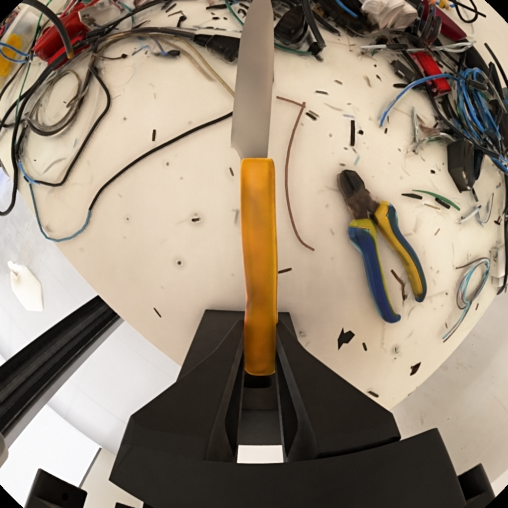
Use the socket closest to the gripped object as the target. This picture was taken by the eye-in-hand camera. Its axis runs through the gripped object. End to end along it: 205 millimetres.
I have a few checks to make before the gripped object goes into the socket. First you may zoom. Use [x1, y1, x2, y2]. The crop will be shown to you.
[190, 270, 370, 450]
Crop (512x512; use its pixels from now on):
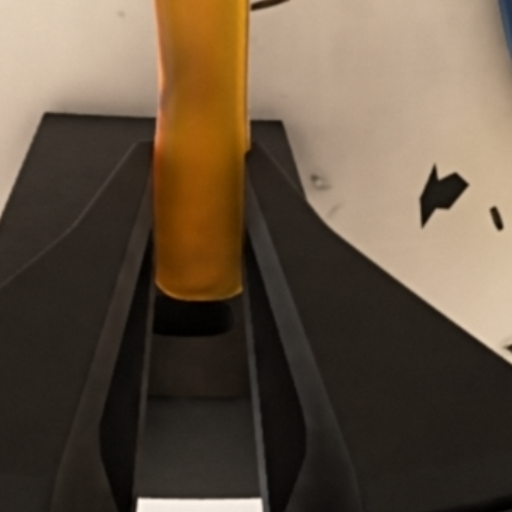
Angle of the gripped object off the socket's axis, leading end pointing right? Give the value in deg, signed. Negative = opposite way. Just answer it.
3.0
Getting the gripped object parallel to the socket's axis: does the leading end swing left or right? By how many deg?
3.0° left
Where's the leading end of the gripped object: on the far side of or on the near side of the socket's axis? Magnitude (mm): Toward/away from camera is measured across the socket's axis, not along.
1.9 mm to the near side
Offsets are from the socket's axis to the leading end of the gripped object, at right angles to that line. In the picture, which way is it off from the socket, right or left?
right
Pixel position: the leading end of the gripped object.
[201, 290]
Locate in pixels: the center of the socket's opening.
[183, 315]
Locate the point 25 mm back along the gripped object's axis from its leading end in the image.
[201, 179]
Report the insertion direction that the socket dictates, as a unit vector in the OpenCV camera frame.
[-0.04, 0.97, 0.22]
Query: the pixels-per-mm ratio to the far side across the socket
3.4
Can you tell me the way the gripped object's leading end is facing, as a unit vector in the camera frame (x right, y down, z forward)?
[0.02, 0.97, 0.22]
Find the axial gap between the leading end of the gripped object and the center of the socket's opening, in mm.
8.6
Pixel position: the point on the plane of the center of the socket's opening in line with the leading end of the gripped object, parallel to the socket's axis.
[199, 322]
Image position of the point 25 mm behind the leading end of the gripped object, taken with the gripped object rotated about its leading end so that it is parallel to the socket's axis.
[209, 179]
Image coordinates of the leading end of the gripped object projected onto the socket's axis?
[185, 283]
